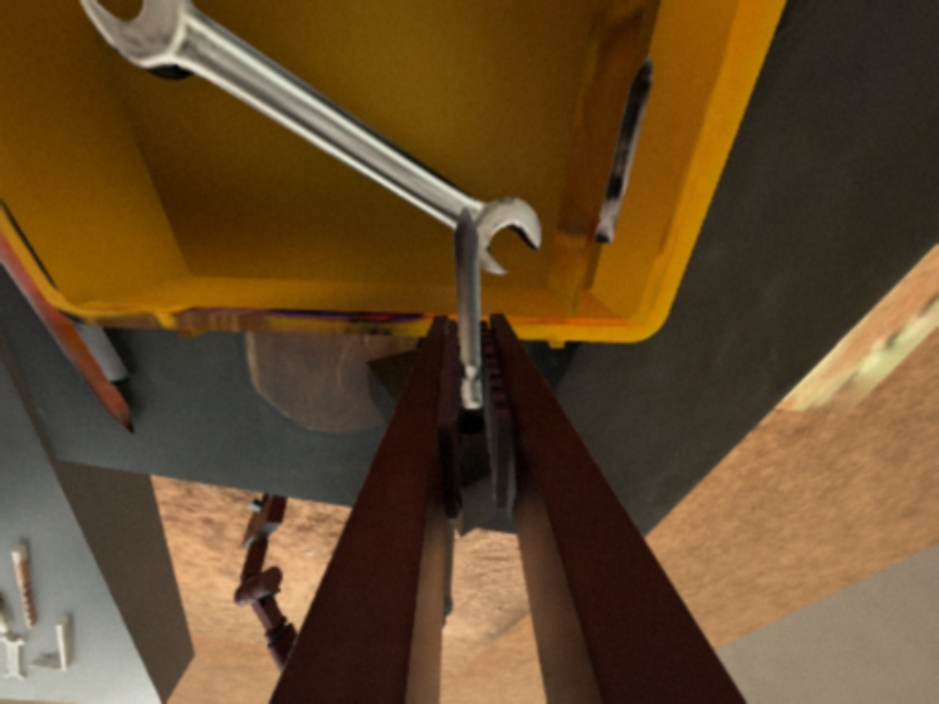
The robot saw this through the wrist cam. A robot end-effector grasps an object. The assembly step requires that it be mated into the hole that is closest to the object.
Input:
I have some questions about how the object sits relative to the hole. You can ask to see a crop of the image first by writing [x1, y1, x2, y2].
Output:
[370, 330, 560, 520]
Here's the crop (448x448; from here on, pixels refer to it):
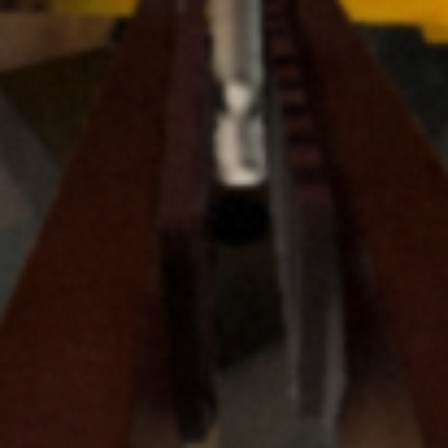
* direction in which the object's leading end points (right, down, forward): [0.04, 0.96, 0.27]

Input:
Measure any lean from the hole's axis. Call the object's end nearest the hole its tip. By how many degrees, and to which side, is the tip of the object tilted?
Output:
4° to the right

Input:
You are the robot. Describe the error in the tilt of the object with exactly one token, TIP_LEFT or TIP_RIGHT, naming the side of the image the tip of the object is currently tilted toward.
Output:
TIP_RIGHT

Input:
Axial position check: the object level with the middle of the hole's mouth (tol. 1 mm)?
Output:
no
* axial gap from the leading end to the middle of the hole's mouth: 7.2 mm
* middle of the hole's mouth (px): (234, 218)
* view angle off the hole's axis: 49°
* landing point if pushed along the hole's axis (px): (239, 220)
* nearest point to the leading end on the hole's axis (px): (236, 174)

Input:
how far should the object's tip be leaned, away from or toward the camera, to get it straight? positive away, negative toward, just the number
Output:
+11°

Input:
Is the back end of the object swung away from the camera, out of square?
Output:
Yes
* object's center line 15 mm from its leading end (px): (237, 62)
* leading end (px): (241, 176)
